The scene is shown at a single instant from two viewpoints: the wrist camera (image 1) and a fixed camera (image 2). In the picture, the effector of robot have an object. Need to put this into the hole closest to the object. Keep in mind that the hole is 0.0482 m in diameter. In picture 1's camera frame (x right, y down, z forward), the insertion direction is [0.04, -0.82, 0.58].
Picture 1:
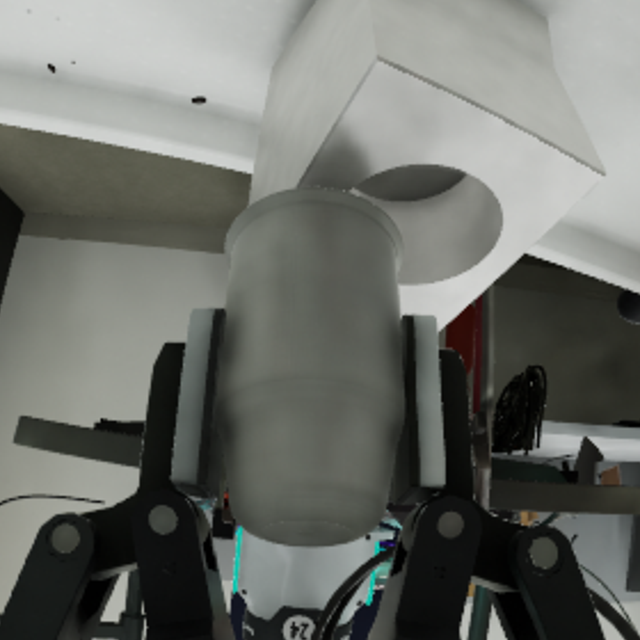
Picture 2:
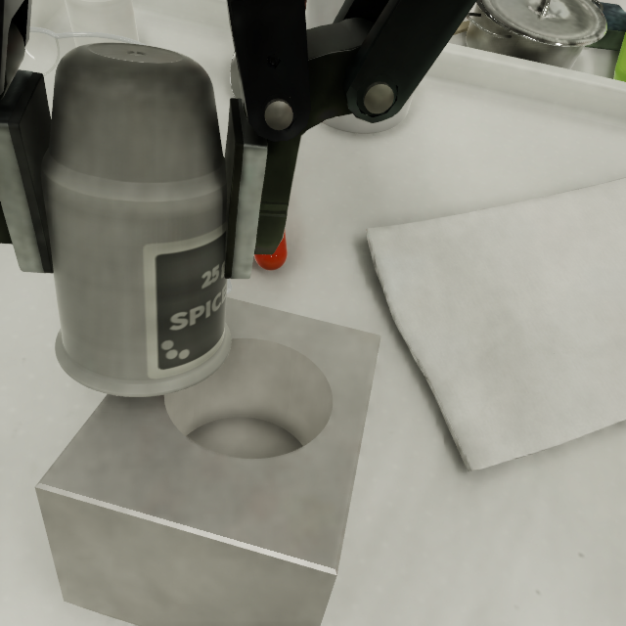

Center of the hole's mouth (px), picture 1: x=417, y=230
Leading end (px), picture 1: x=314, y=249
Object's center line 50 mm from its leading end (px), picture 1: x=309, y=429
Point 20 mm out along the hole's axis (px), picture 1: x=424, y=287
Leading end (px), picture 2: x=147, y=344
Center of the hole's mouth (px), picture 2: x=250, y=391
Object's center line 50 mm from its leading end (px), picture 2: x=140, y=163
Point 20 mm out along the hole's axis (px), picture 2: x=256, y=337
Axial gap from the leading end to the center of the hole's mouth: 13.4 mm
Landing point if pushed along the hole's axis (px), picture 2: x=148, y=380
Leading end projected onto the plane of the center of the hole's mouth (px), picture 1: x=315, y=212

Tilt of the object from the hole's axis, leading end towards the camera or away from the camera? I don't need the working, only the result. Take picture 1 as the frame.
Away

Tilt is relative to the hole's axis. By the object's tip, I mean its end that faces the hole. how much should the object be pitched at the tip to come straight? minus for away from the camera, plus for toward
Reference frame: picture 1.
+2°

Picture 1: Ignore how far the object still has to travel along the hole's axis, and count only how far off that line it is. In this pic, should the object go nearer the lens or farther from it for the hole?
Farther

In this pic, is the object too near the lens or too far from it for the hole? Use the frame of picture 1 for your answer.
Too near

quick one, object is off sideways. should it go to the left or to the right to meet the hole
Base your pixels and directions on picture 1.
to the right

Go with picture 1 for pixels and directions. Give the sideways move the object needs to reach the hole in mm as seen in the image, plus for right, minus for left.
+27.5 mm

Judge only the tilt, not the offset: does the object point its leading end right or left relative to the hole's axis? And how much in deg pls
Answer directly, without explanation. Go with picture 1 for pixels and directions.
0°
